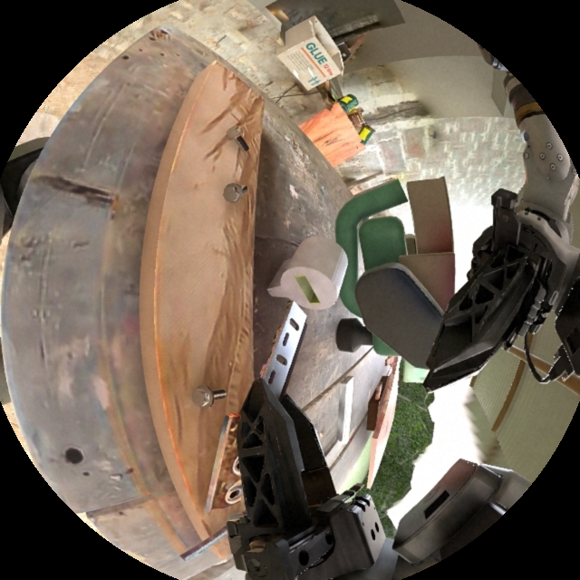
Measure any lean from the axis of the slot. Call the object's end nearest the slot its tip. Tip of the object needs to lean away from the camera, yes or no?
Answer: Yes
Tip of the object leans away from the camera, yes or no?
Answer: No
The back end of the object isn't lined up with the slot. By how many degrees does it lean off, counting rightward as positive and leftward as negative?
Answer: +5°
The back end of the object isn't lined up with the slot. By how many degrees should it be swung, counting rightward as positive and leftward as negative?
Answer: -5°
